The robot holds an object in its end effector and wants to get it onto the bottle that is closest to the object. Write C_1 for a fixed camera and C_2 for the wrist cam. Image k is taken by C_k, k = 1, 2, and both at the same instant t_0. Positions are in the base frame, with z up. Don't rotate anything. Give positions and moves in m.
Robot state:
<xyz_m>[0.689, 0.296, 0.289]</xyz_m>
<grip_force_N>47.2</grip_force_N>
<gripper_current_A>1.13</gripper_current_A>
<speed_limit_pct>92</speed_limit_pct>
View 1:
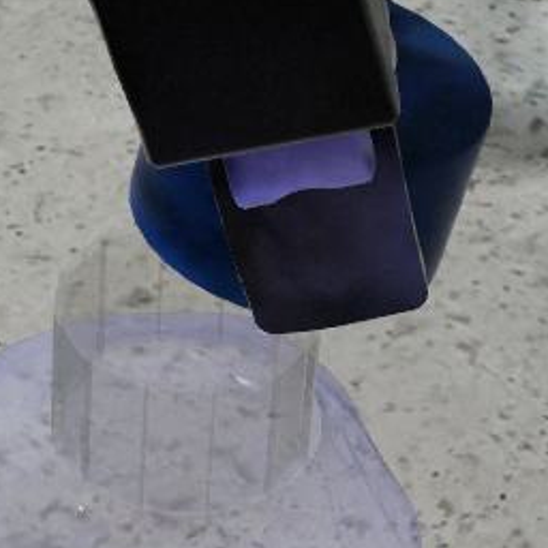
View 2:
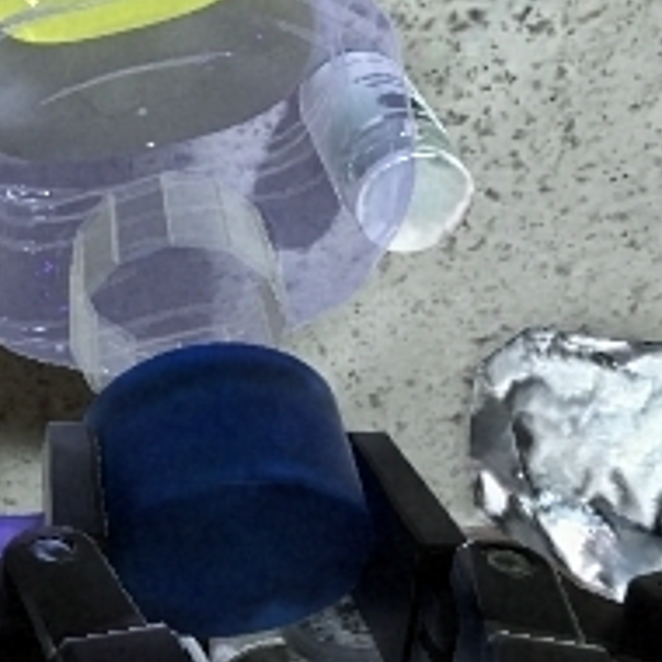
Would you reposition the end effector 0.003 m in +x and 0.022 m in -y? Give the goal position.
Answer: [0.692, 0.274, 0.289]
